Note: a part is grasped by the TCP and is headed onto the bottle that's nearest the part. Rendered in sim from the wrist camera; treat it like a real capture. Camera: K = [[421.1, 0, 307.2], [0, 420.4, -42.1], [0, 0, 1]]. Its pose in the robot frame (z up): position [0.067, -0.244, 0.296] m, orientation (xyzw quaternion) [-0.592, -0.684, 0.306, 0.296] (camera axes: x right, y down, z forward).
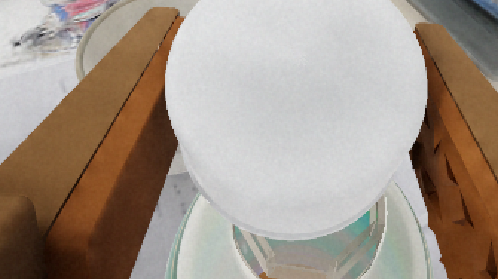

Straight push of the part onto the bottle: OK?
Not yet. Swing the part's top 9 degrees farther from the camera, pivoting on its leading end. Move the part 3.3 mm right and 2.4 mm closer to the camera. Then slide it straight on.
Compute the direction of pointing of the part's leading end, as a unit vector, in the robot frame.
[-0.16, -0.04, -0.99]
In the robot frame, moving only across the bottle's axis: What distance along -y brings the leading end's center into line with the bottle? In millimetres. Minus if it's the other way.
-3.4
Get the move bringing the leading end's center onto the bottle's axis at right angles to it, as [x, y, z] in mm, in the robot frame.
[2.2, 3.4, 0.0]
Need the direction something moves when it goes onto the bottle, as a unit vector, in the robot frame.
[0.00, 0.00, -1.00]
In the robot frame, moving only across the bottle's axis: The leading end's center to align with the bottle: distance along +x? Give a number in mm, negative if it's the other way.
2.2
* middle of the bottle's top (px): x=310, y=179
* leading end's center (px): x=293, y=111
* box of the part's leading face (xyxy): [180, 18, 402, 240]
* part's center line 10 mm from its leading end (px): x=296, y=80
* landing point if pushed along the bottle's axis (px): x=291, y=162
